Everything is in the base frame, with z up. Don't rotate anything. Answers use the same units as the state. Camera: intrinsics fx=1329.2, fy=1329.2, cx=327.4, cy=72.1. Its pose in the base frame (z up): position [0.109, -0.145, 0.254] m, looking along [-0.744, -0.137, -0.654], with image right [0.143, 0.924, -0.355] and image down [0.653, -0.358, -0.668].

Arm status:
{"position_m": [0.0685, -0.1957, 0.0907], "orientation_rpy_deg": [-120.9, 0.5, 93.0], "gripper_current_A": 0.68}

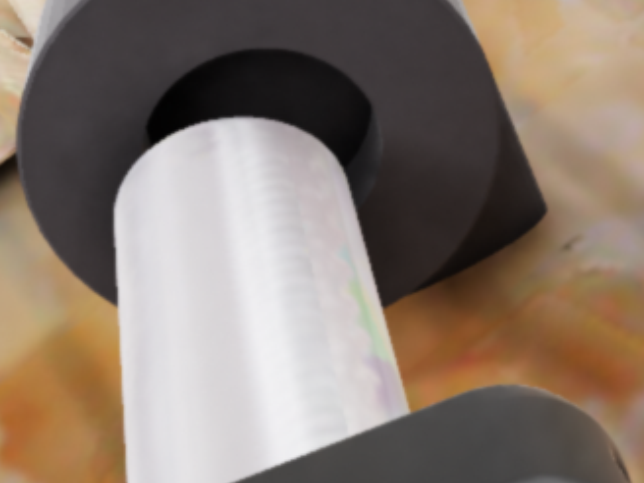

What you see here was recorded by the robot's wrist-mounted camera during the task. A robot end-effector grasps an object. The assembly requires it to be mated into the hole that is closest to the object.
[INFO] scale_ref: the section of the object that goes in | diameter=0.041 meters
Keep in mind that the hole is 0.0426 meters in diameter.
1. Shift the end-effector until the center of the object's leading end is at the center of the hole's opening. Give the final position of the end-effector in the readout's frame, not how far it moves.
[0.0610, -0.1883, 0.0925]
